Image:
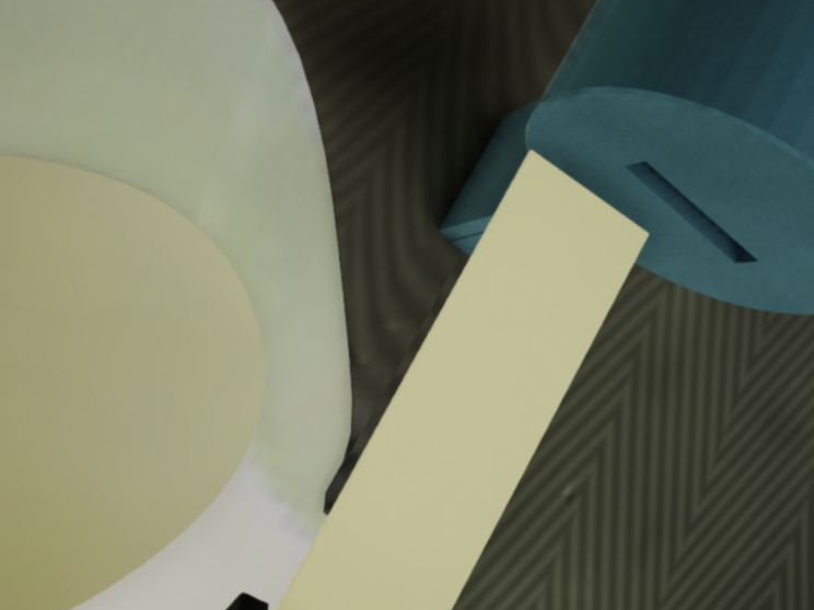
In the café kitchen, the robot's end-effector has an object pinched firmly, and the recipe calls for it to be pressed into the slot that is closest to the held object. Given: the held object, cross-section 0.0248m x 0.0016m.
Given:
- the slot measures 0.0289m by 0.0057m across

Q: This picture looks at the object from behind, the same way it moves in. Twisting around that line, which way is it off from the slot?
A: Counterclockwise.
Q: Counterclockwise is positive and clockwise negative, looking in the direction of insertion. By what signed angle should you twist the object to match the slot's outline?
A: -6°
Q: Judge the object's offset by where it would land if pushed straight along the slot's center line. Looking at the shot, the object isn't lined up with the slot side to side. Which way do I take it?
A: Right
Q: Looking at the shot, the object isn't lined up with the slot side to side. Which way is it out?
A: Left
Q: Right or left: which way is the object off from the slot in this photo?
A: It's off to the left.
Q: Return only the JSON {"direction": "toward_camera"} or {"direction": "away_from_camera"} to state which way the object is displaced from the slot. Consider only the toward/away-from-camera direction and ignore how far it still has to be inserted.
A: {"direction": "toward_camera"}
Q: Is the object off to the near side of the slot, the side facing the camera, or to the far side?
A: near
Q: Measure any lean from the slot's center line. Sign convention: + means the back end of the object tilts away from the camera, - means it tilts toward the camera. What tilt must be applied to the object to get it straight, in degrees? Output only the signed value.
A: -3
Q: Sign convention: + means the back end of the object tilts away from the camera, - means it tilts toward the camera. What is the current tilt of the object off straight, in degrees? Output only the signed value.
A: +3
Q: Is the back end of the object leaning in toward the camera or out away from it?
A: away
